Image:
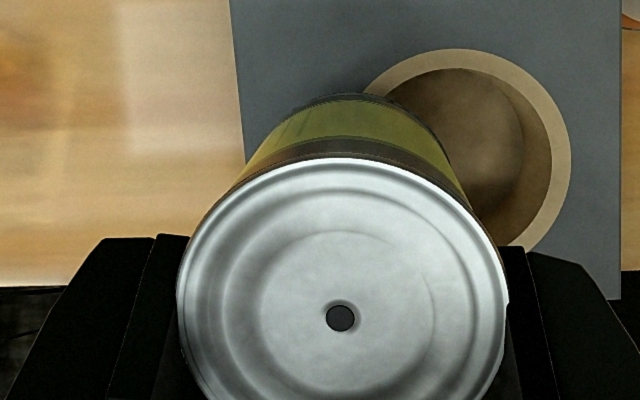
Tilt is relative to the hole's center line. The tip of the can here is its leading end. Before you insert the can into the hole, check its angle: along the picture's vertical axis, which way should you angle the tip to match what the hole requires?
Down
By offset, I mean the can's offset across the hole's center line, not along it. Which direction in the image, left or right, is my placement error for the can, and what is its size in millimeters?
Left, 22.8 mm
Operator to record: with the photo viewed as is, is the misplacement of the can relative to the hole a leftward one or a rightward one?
Leftward
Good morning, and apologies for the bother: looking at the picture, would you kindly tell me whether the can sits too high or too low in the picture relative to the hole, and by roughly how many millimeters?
Too low, by 3.6 mm
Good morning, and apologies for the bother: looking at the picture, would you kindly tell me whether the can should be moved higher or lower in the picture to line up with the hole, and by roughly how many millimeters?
Higher, by 3.6 mm
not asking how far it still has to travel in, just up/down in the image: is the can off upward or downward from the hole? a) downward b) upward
a
